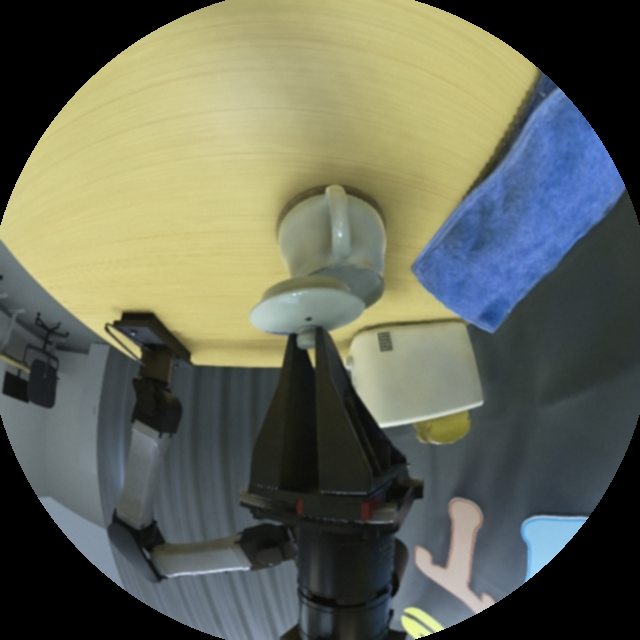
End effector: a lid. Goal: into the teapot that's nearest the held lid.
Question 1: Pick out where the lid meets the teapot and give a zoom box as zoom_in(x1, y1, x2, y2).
zoom_in(140, 100, 450, 410)
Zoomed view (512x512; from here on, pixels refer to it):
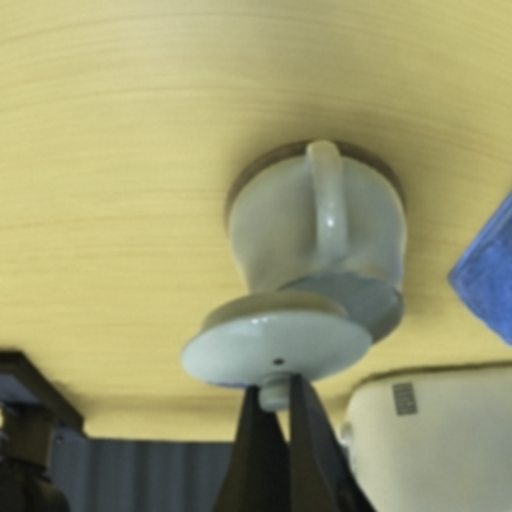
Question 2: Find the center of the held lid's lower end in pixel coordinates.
(273, 328)
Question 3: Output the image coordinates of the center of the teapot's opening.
(330, 322)
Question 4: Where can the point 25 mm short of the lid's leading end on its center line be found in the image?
(281, 398)
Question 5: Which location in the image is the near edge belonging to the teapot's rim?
(330, 276)
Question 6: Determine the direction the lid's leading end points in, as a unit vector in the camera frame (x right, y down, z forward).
[-0.12, -0.93, 0.35]
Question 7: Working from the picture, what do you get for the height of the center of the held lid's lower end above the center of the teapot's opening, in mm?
13.3 mm
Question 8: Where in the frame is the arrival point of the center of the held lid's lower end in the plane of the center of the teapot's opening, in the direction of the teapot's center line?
(272, 297)
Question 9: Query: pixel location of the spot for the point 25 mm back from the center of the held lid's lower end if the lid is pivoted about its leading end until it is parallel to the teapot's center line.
(276, 395)
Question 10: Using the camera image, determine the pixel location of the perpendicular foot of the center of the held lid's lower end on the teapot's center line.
(333, 350)
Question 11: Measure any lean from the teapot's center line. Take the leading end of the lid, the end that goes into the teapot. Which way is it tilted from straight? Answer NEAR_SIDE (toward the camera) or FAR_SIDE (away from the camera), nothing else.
NEAR_SIDE
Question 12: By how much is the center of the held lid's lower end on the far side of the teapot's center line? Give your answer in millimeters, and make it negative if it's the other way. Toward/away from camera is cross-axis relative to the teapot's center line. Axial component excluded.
-20.4
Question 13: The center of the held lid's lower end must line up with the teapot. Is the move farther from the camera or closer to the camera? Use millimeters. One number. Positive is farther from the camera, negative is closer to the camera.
20.4
